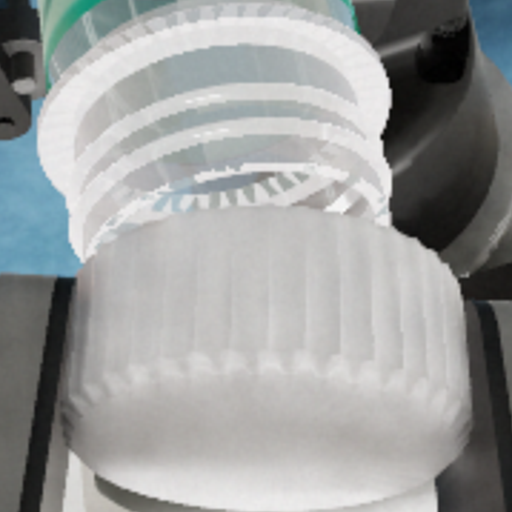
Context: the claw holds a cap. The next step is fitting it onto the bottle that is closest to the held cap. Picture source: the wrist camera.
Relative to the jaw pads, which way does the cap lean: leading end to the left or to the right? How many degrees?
0.3° right
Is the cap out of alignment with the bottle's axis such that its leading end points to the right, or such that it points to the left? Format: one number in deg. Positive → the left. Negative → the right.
-11.5
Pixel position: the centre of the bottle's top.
(240, 250)
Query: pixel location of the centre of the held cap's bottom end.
(266, 302)
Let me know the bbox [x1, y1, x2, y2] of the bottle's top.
[85, 163, 389, 323]
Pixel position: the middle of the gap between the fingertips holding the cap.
(265, 390)
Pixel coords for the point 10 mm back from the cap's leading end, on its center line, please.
(264, 406)
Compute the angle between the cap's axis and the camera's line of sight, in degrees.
63.9
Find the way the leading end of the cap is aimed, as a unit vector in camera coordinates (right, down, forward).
[0.01, -0.76, 0.65]
